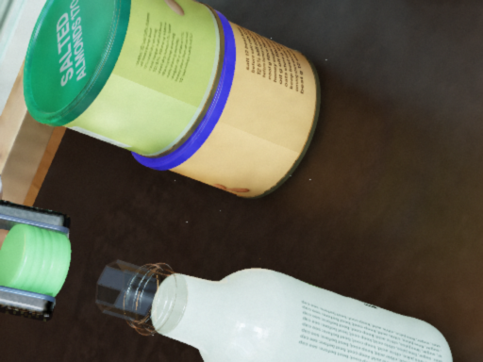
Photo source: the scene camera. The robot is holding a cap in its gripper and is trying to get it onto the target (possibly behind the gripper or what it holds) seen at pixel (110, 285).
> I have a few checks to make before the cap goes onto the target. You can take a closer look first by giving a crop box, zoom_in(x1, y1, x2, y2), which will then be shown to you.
zoom_in(0, 152, 210, 362)
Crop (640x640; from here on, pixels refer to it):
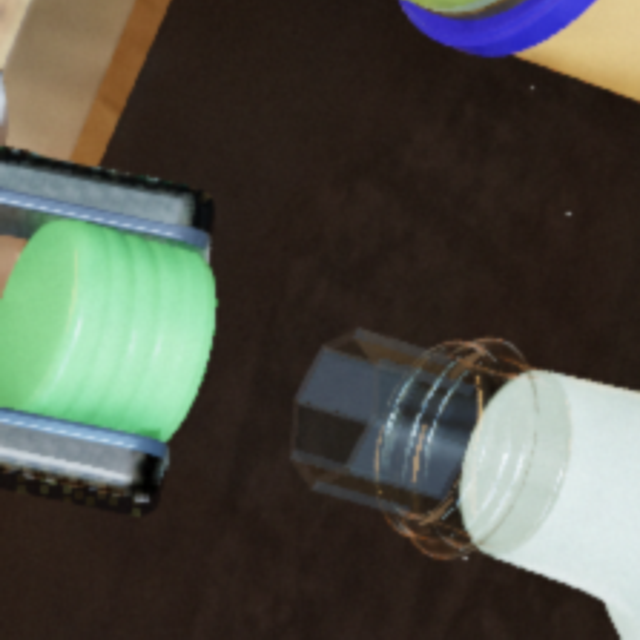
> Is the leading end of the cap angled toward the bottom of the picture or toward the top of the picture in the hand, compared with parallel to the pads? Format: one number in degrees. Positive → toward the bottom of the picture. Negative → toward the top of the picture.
0
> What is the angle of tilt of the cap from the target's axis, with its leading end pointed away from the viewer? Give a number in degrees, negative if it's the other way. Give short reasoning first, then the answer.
If it were straight, the cap would be seen about 62° from end-on
It's seen about 67° from end-on
Its tail end leans 67 - 62 = 5° away from the viewer, so its leading end points toward the viewer
Final answer: -5
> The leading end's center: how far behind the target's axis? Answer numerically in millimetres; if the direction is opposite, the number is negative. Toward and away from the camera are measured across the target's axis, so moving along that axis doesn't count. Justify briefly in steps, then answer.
Leading end at (167, 352), target at (334, 408)
Gap along the axis ≈ 26.0 mm
Pushed straight on, it lands at (349, 406)
Its miss has a component of 13.6 px toward the viewer
Scale that way ≈ 4.17 px/mm
Offset = 13.6 / 4.17 = 3.3 mm
Final answer: -3.3
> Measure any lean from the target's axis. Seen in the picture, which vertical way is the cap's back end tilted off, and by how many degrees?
Down, 2°
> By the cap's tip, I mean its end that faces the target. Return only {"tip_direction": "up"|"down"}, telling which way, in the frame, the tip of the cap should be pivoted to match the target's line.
{"tip_direction": "down"}
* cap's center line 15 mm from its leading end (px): (52, 321)
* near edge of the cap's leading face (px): (208, 364)
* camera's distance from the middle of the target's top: 53.9 cm
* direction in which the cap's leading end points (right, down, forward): [0.83, 0.27, 0.48]
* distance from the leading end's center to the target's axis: 3.3 mm
